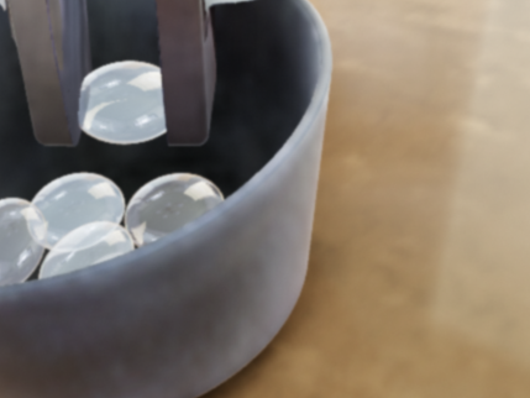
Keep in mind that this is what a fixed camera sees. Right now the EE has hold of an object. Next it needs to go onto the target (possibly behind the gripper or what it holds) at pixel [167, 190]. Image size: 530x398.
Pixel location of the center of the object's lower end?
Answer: [129, 119]
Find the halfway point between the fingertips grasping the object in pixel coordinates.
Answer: [128, 109]
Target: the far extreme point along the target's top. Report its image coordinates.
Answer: [161, 173]
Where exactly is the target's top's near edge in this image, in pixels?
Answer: [173, 208]
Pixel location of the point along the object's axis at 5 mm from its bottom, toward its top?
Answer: [127, 95]
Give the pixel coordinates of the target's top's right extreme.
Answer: [197, 181]
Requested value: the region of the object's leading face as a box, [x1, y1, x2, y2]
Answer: [77, 90, 181, 149]
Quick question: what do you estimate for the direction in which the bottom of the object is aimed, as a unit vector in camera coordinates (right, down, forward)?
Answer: [0.02, 0.77, 0.64]
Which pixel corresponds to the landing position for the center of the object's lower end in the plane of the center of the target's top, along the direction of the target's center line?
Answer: [154, 195]
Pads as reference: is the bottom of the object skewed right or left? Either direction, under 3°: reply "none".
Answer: none
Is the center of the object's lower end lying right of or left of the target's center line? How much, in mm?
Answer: left, 2.6 mm
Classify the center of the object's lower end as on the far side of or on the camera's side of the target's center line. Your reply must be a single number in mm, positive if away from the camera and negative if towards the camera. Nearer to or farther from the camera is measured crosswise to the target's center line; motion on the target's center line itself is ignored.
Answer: -0.2
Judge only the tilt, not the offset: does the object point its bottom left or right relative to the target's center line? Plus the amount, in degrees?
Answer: left, 9.8°
